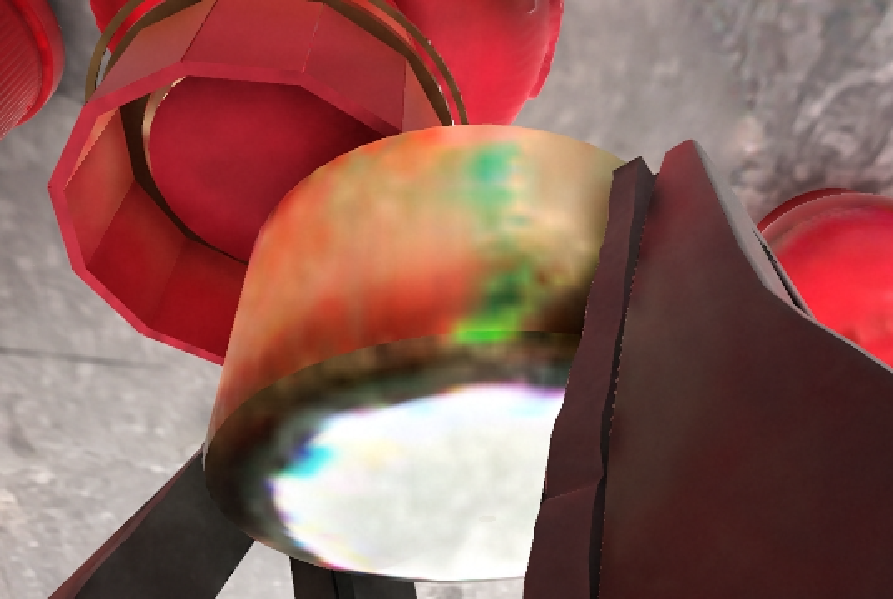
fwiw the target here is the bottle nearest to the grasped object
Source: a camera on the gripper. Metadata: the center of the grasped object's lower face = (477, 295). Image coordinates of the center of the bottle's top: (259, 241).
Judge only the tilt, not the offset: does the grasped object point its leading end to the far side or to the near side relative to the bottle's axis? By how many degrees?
near side, 10°
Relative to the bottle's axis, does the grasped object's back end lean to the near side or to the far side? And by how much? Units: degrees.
far side, 10°
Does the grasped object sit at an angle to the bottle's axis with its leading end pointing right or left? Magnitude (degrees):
left, 1°
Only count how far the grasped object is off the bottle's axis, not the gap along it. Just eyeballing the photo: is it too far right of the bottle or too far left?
It's too far right.
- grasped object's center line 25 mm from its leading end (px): (489, 522)
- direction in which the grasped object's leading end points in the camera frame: [-0.09, -0.77, 0.63]
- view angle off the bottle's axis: 38°
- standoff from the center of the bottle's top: 6.5 mm
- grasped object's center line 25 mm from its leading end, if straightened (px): (491, 496)
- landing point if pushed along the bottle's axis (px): (475, 257)
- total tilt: 10°
